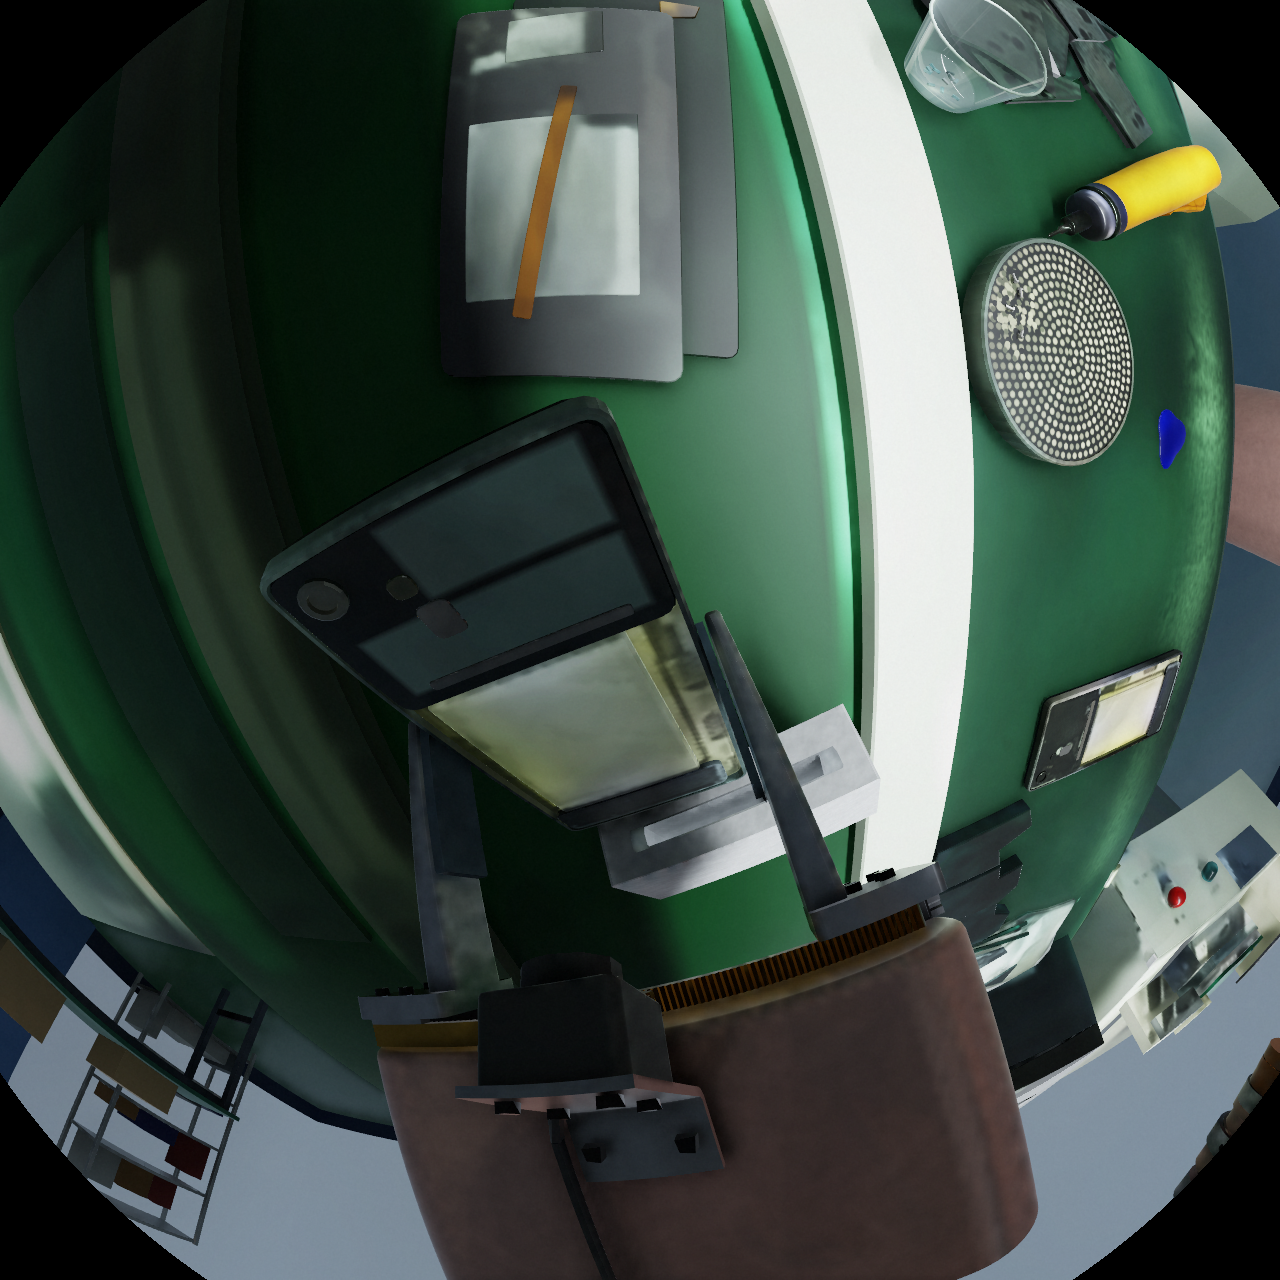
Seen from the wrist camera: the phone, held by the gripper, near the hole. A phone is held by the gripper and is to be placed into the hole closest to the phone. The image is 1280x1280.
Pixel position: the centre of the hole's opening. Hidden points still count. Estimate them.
(733, 802)
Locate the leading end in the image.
(656, 798)
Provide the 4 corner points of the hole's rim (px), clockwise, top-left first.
(642, 827), (820, 753), (828, 772), (648, 846)
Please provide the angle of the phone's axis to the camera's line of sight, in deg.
24.0
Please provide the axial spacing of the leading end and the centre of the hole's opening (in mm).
3.8
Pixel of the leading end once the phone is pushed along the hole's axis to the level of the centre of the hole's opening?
(659, 800)
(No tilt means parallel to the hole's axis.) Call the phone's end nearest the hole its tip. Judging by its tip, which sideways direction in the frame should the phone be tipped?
Right
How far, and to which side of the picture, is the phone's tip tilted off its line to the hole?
4.9° to the left
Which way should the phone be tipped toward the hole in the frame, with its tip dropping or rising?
rising
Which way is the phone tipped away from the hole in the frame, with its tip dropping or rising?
dropping
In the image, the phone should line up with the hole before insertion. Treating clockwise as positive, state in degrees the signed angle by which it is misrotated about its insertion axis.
+1.5°
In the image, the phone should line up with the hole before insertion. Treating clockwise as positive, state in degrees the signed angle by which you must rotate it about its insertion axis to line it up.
-1.5°
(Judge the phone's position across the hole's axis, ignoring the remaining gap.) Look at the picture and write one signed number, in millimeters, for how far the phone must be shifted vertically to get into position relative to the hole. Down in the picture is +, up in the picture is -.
+4.9 mm
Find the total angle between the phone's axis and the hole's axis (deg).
5.3
